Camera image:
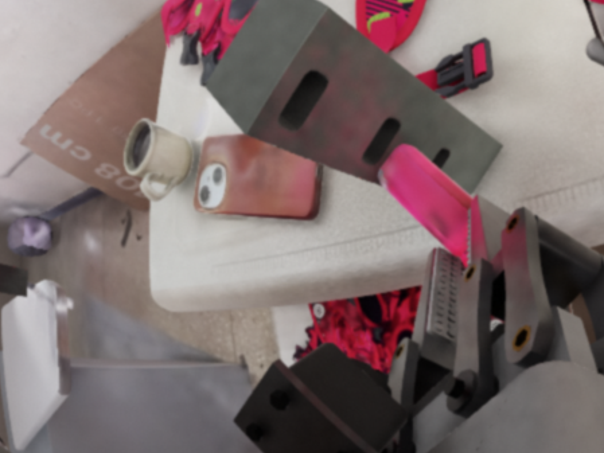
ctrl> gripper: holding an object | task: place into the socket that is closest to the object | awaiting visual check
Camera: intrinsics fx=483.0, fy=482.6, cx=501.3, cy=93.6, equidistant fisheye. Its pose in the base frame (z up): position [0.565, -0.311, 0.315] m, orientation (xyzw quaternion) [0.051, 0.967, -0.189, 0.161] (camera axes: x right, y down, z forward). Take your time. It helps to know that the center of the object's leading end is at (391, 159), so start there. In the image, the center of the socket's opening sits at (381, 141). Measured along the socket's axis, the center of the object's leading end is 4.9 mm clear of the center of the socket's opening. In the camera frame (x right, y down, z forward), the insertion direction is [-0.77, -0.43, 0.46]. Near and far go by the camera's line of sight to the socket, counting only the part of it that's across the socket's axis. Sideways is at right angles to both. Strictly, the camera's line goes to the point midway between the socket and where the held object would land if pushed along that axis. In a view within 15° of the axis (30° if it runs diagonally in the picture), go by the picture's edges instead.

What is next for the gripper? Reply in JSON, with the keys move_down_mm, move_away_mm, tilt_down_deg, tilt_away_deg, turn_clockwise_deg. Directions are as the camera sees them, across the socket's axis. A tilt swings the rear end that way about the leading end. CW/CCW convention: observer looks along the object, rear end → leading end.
{"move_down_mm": -4.1, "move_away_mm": -9.0, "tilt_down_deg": -5, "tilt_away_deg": 0, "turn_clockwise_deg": 0}
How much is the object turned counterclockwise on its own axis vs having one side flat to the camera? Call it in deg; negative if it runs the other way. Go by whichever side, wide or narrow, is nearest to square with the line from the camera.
11
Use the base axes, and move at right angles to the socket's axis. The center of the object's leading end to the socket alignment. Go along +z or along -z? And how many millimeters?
+z, 8.4 mm
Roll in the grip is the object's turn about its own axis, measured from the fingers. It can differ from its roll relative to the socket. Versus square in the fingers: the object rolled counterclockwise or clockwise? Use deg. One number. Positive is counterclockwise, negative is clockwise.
-13
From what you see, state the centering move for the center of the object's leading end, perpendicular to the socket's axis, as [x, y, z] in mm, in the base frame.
[-3.2, -4.2, 8.4]
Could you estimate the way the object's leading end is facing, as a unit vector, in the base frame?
[0.74, -0.67, -0.01]
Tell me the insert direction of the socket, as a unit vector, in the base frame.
[0.80, -0.61, 0.00]
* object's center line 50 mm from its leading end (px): (462, 225)
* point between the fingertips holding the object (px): (474, 243)
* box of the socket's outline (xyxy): [362, 117, 400, 164]
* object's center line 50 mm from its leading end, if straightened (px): (468, 217)
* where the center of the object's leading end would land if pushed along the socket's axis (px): (385, 154)
